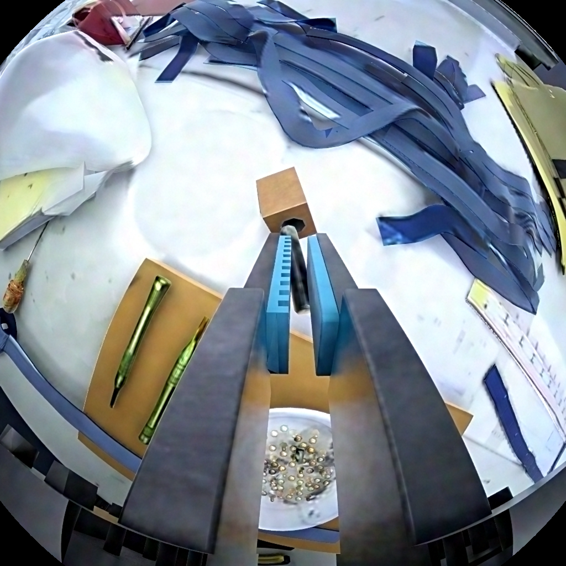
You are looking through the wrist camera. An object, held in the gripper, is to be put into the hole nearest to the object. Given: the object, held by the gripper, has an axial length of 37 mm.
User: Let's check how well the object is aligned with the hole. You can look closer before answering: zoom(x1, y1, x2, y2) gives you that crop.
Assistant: zoom(220, 180, 330, 290)
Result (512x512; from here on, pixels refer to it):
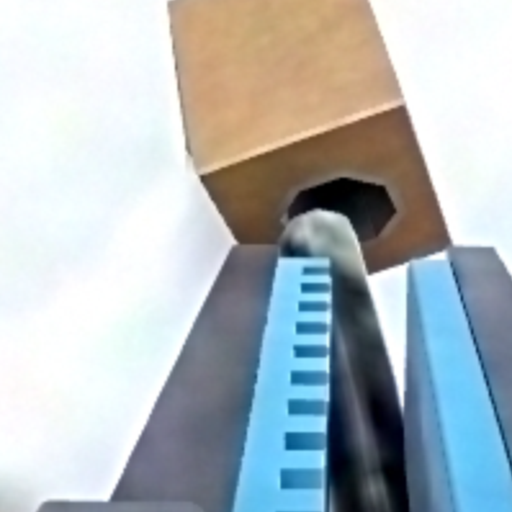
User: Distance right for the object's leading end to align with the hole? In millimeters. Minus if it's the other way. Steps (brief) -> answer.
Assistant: Leading end at (315, 229), hole at (339, 215)
Gap along the axis ≈ 2.7 mm
Pushed straight in, it lands at (309, 207)
Its miss has a component of 26.9 px left
Scale that way ≈ 10.83 px/mm
Offset = 26.9 / 10.83 = 2.5 mm
Answer: +2.5
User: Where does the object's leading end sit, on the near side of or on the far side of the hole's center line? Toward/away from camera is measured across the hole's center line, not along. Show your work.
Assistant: Leading end at (315, 229), hole at (339, 215)
Gap along the axis ≈ 2.7 mm
Pushed straight in, it lands at (309, 207)
Its miss has a component of 14.5 px to the near side
Scale that way ≈ 7.11 px/mm
Offset = 14.5 / 7.11 = 2.0 mm
Answer: Near side
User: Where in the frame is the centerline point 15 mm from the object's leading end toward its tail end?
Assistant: (344, 364)
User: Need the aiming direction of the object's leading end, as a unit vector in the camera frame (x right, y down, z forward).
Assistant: [-0.15, -0.87, 0.48]
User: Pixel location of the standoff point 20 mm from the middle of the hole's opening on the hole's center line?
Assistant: (385, 391)
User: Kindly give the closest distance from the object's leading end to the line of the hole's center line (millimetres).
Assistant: 3.2
